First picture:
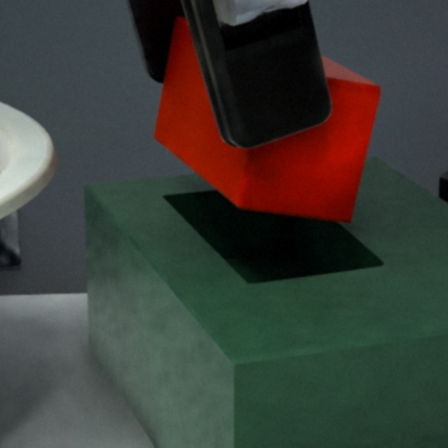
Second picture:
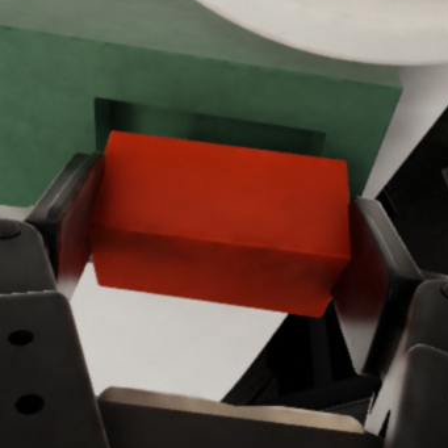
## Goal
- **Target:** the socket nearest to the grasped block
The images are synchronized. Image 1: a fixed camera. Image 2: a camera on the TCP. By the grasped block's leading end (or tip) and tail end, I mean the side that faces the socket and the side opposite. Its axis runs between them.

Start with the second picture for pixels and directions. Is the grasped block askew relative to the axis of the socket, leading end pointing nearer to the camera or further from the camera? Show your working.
Leading end at [223, 181]
20 mm back along its center line: [216, 243]
If it were straight, that would be at [217, 231]
The difference has a component of 14.4 px further from the camera
At about 3.13 px/mm, that's 14.4 / 3.13 = 4.6 mm
Its tail end leans asin(4.6 / 20) = 13° that way, so its leading end points nearer to the camera
So: nearer

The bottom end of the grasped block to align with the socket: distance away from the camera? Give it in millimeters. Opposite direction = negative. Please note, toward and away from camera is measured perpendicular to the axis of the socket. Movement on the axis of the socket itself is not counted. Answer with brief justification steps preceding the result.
The second picture: leading end at [223, 181], socket at [203, 166]
The first picture: leading end at [251, 181], socket at [272, 228]
Let g be the gap along the axis, d the offset away from the second picture's camera, and s the offset to the right in the second picture
s ≈ 5.8 mm
In the second picture it looks 3.0 mm out along the axis: 0.57 g + 0.82 d - 0.03 s = 3.0
In the first picture it looks 10.4 mm out along the axis: 0.95 g + 0.12 d + 0.3 s = 10.4
Solving: g = 9.5 mm, d = -2.7 mm
So: 2.7

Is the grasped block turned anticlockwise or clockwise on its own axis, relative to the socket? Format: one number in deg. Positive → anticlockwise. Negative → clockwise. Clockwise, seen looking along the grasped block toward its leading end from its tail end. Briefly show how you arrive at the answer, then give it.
Across its leading end, its midline runs from [115, 167] to [331, 195]
Matched to the socket, that would run from [115, 165] to [330, 197]
So it's rolled about 1° anticlockwise
So: 1

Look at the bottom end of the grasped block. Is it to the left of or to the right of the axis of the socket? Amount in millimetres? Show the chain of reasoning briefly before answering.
Leading end at [223, 181], socket at [203, 166]
Gap along the axis ≈ 9.5 mm
Pushed straight in, it lands at [225, 161]
Its miss has a component of 21.0 px to the right
Scale that way ≈ 3.61 px/mm
Offset = 21.0 / 3.61 = 5.8 mm
So: right, 5.8 mm

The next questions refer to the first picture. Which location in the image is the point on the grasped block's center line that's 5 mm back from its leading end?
[256, 159]

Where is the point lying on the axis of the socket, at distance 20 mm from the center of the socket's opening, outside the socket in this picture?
[273, 140]

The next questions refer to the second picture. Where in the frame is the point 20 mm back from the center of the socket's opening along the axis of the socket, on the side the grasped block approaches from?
[196, 211]

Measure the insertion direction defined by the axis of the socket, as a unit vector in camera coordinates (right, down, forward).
[0.08, -0.65, 0.75]

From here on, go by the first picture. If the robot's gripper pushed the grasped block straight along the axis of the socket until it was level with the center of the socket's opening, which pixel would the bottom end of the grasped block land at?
[251, 221]

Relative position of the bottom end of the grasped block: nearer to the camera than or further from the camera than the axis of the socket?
further

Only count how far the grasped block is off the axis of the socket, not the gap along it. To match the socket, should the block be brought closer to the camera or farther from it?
Closer
